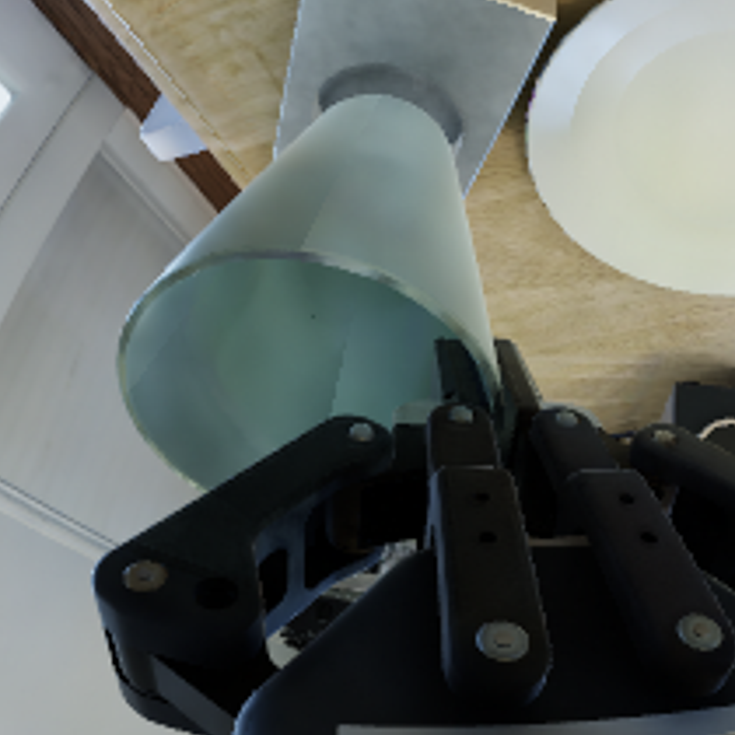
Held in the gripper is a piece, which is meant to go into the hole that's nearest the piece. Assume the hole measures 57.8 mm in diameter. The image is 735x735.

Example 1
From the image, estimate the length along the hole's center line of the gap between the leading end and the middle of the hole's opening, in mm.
20 mm
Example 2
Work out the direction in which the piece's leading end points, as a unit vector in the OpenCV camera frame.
[0.16, -0.67, 0.73]
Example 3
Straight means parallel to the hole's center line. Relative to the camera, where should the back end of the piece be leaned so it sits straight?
Away from the camera
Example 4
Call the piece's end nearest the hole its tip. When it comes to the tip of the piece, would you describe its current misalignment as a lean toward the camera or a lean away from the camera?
Away
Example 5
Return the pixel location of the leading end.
(377, 164)
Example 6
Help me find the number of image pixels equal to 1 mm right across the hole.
2.7
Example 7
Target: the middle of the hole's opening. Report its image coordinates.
(386, 125)
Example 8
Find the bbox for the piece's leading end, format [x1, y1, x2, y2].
[304, 93, 454, 228]
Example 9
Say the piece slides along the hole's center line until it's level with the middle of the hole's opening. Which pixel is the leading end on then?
(388, 128)
